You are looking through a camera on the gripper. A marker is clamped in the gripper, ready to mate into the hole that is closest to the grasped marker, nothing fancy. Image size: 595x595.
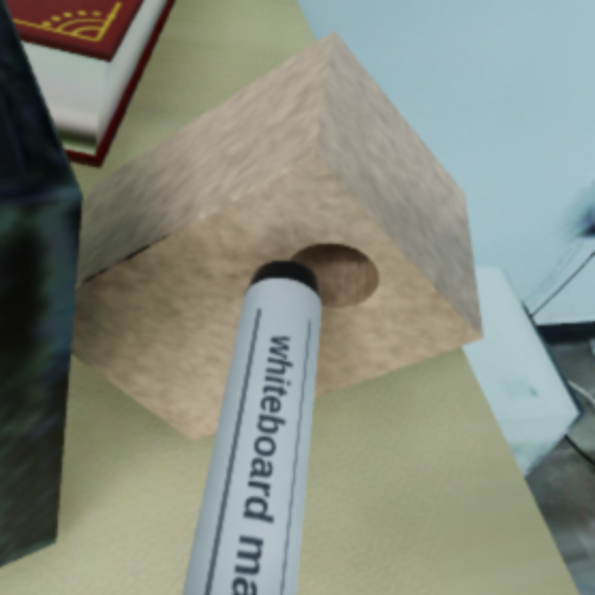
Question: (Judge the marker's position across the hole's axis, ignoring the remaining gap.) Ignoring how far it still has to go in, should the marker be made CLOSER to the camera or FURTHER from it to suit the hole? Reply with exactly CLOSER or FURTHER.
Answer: FURTHER
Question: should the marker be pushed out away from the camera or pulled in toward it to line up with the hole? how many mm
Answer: pushed out away from the camera, 2 mm
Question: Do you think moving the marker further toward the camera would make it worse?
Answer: Yes
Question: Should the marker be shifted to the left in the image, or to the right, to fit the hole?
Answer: It should be shifted to the right.
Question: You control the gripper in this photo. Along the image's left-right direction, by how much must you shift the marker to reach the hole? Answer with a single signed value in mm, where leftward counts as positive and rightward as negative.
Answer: -10 mm
